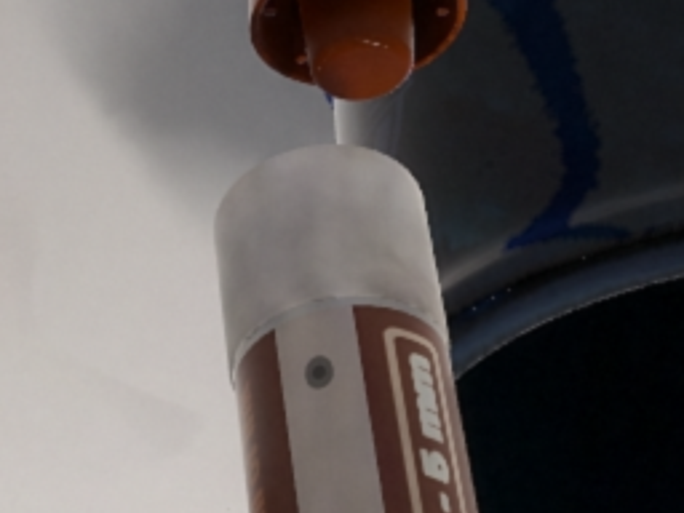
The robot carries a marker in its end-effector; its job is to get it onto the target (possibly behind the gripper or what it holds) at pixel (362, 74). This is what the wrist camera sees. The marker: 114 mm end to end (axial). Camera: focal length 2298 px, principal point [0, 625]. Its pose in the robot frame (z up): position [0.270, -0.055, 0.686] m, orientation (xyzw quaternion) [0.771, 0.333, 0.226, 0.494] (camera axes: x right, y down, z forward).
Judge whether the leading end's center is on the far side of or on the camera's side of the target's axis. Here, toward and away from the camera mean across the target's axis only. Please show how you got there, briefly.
Leading end at [317, 217], target at [362, 74]
Gap along the axis ≈ 12.0 mm
Pushed straight on, it lands at [306, 101]
Its miss has a component of 19.8 px away from the camera
Scale that way ≈ 7.09 px/mm
Offset = 19.8 / 7.09 = 2.8 mm
Answer: far side

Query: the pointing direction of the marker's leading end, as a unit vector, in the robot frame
[0.09, -0.11, -0.99]

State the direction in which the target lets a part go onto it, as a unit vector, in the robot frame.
[0.00, 0.00, -1.00]

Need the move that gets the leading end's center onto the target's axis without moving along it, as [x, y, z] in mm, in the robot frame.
[0.2, 5.7, 0.0]

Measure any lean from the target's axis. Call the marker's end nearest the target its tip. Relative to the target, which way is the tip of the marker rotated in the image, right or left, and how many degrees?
Left, 3 degrees

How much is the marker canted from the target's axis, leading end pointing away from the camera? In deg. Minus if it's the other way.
8

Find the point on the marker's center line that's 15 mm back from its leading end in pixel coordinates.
[338, 354]

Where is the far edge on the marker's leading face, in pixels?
[325, 285]

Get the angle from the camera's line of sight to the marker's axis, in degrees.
48

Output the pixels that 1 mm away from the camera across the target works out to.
7.2

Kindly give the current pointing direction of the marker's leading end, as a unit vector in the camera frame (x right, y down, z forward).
[-0.04, -0.84, 0.54]

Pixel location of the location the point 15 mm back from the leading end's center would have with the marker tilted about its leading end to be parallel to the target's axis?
[331, 370]
